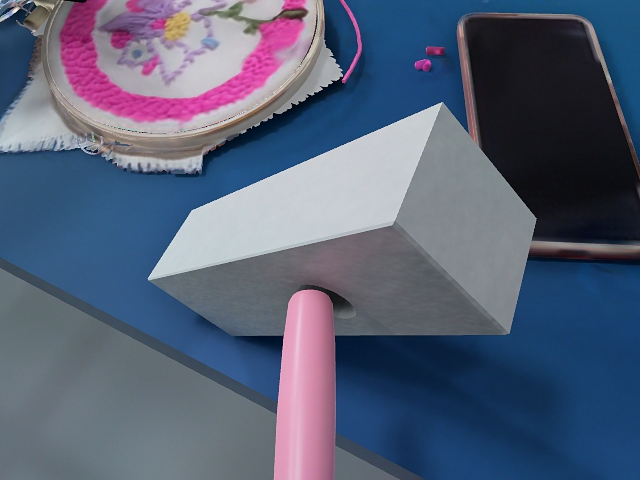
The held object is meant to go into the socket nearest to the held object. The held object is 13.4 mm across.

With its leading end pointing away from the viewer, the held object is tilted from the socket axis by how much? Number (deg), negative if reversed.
11
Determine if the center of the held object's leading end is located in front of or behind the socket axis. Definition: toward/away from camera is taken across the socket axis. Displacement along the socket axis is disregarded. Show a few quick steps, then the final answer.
Leading end at (310, 300), socket at (325, 302)
Gap along the axis ≈ 4.0 mm
Pushed straight in, it lands at (316, 287)
Its miss has a component of 9.7 px toward the viewer
Scale that way ≈ 1.38 px/mm
Offset = 9.7 / 1.38 = 7.0 mm
=> In front
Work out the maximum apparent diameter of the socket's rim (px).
64 px
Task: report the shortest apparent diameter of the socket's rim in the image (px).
24 px
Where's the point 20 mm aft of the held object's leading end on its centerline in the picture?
(308, 371)
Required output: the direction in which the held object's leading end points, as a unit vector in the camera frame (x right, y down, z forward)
[0.02, -0.79, 0.61]
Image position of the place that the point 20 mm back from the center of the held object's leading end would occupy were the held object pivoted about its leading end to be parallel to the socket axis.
(279, 368)
